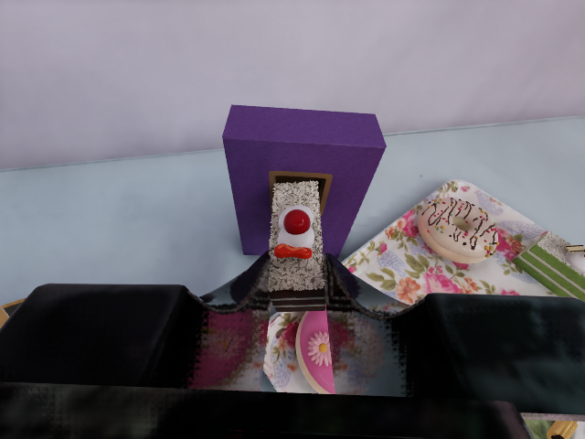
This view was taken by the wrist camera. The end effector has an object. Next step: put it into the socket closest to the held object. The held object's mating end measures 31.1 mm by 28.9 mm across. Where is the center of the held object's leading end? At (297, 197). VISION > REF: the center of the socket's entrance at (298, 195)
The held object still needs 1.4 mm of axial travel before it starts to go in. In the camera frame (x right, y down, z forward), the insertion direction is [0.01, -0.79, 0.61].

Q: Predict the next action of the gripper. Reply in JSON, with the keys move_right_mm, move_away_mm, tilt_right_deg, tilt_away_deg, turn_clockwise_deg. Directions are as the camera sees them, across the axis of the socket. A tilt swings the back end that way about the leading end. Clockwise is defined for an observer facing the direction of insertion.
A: {"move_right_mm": 0.5, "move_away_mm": -0.1, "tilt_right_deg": 0, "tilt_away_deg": 1, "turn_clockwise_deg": 10}

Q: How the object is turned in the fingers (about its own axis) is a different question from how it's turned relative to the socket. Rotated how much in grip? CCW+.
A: +6°

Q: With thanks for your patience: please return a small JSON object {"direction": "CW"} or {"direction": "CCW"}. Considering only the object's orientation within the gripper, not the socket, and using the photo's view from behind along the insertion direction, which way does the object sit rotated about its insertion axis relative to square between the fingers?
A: {"direction": "CCW"}

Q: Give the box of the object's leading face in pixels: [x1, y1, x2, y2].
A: [273, 178, 319, 212]

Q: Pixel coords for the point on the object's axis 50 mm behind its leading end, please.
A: (297, 262)

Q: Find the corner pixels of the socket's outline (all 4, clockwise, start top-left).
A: (274, 175), (326, 178), (318, 212), (274, 210)

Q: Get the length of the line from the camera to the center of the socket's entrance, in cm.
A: 17.4 cm

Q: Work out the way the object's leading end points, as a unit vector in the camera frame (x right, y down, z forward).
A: [0.01, -0.78, 0.62]

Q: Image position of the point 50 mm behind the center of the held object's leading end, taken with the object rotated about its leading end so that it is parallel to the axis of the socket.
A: (298, 263)

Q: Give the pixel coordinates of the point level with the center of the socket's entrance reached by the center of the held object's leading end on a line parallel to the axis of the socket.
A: (297, 195)
